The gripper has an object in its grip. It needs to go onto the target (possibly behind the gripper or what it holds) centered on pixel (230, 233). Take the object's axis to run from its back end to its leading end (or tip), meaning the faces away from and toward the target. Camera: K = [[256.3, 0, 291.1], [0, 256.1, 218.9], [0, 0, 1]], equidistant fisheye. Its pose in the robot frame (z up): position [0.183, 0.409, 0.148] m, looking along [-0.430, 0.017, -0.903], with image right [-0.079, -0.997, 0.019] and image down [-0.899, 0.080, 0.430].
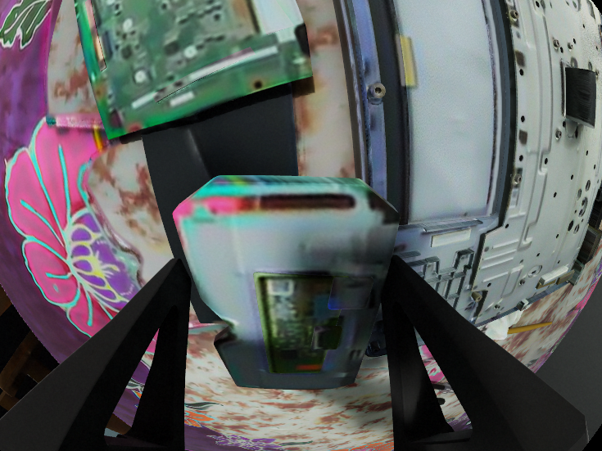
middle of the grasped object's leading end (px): (288, 317)
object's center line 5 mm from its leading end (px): (288, 327)
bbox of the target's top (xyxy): [141, 87, 308, 324]
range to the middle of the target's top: 11.9 cm
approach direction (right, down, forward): [-0.02, -0.43, 0.90]
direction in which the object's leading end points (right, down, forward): [0.02, -0.45, 0.89]
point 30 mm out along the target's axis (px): (214, 272)
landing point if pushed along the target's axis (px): (287, 270)
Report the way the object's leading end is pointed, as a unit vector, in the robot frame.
[0.02, -0.04, -1.00]
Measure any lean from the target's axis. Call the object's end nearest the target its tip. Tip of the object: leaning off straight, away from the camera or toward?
Toward
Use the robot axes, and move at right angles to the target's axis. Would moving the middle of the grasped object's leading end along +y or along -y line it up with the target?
+y
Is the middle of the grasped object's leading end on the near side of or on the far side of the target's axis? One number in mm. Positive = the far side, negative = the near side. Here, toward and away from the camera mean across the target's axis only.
15.8
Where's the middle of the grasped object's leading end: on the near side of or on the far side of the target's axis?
far side
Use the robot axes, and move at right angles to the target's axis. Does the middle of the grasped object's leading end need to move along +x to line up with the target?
yes
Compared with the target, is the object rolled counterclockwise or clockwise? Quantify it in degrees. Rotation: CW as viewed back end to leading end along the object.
clockwise, 4°
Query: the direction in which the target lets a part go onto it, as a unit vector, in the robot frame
[0.00, 0.00, -1.00]
